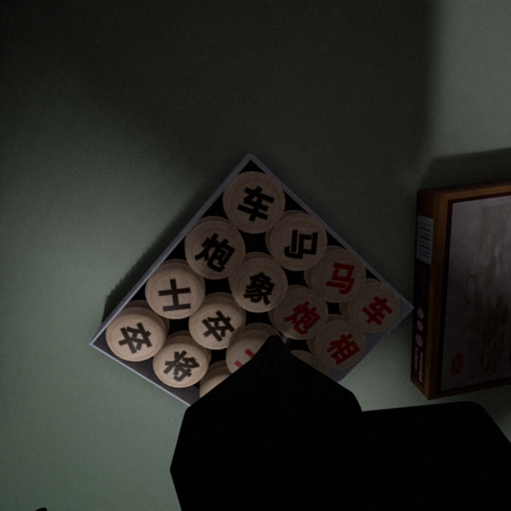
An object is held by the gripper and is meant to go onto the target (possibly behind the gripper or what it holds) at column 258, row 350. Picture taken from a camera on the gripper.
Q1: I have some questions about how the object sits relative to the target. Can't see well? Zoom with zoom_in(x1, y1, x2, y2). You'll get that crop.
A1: zoom_in(210, 270, 310, 370)
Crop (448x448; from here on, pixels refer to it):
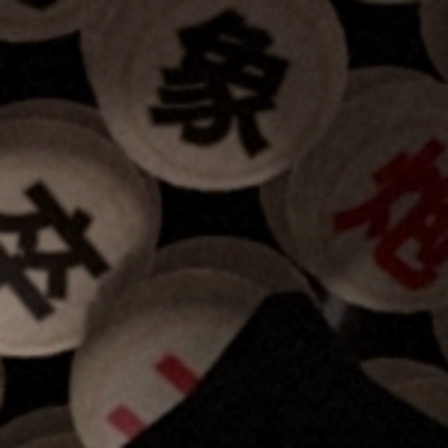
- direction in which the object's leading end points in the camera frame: [-0.05, -0.30, 0.95]
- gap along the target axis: 8.2 mm
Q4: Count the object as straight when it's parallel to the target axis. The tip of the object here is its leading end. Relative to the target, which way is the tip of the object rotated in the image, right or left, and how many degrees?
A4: Right, 5.4 degrees
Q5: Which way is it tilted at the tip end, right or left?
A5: right
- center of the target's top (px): (216,362)
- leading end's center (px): (194,366)
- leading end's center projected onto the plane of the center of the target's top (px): (185,326)
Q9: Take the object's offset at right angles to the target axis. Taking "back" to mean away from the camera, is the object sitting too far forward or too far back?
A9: too far forward
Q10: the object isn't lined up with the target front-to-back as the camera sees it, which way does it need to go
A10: back, away from the camera
